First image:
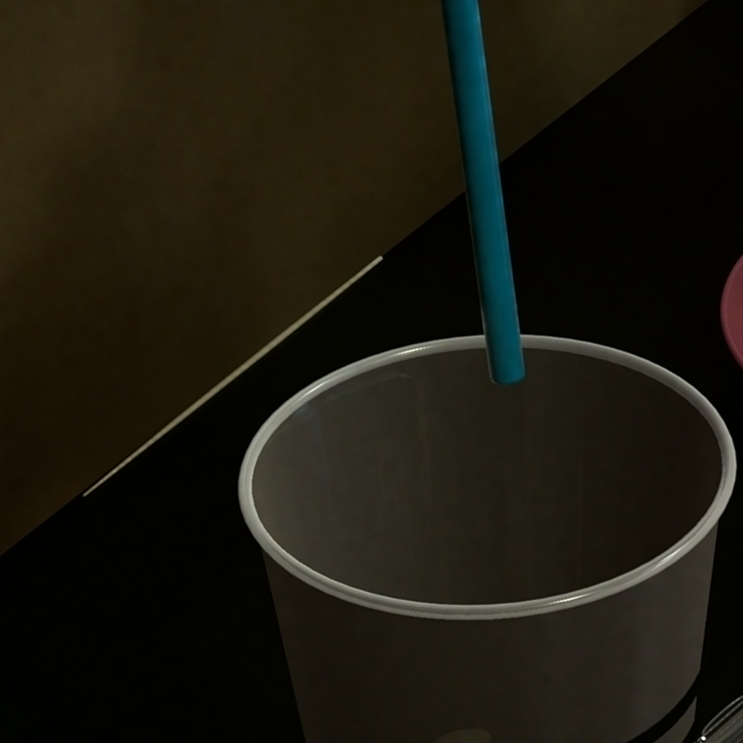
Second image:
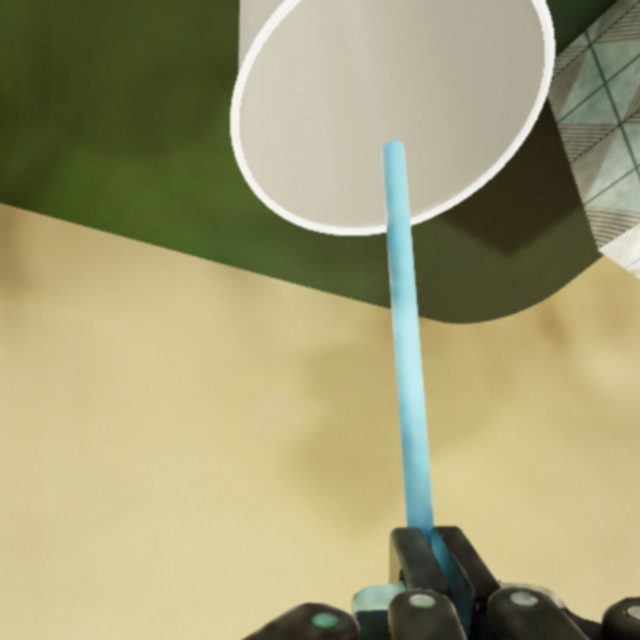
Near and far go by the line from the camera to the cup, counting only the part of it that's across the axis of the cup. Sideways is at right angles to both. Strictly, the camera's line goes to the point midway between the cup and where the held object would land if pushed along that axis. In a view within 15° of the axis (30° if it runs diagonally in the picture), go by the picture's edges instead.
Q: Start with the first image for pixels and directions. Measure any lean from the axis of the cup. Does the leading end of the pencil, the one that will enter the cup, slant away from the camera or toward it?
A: toward

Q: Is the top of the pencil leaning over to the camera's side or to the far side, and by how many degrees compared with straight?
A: To the far side, 6.0 degrees.

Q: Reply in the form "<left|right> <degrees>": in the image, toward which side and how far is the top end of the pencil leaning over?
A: left 3.6

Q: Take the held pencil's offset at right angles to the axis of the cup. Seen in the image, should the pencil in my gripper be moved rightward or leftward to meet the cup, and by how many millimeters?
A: Leftward, 5.3 mm

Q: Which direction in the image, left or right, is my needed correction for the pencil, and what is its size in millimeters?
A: Left, 5.3 mm

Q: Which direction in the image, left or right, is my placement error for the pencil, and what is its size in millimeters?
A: Right, 5.3 mm

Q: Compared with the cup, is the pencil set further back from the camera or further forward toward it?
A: Further back
